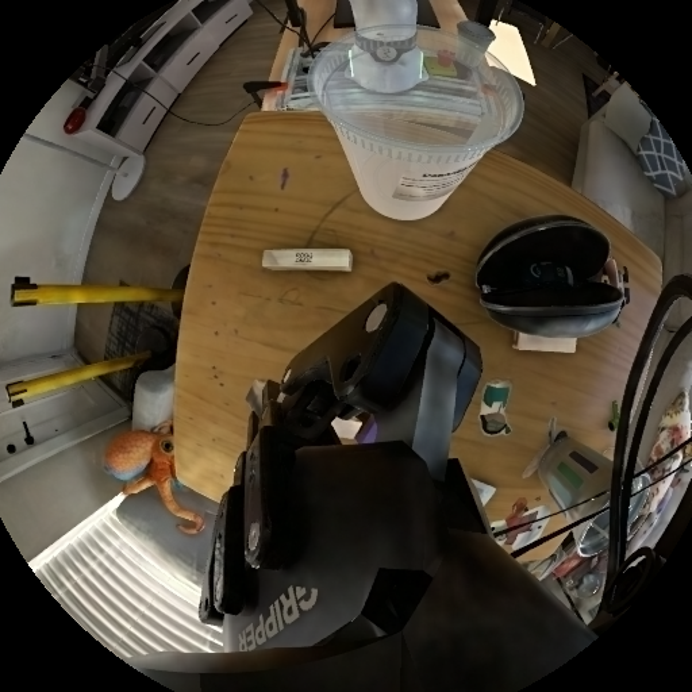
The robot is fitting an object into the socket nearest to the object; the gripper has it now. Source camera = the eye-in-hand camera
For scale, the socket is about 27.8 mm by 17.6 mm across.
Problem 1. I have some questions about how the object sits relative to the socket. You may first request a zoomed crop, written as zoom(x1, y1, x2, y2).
zoom(230, 350, 450, 570)
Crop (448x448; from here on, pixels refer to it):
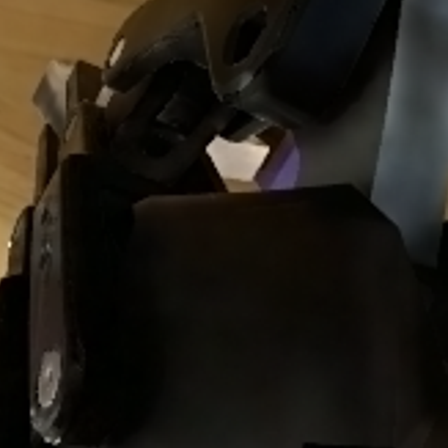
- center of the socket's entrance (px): (258, 129)
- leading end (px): (239, 147)
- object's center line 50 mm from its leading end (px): (129, 121)
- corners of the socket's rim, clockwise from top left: (253, 90), (287, 131), (263, 171), (232, 127)
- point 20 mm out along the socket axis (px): (213, 118)
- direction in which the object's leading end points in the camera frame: [0.63, 0.35, 0.69]
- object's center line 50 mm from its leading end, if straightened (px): (109, 116)
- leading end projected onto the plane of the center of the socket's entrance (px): (258, 151)
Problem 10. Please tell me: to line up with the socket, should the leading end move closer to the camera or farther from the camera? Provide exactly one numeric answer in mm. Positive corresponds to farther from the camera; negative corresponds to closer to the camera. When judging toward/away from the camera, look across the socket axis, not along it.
3.0
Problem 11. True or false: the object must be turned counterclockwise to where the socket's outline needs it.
False
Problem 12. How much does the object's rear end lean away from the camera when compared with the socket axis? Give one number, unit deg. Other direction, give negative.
-14
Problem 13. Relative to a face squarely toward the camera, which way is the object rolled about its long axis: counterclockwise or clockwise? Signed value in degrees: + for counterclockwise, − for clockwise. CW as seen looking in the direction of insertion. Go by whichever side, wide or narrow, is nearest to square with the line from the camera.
-23
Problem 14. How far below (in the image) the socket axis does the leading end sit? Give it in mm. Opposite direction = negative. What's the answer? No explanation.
7.7
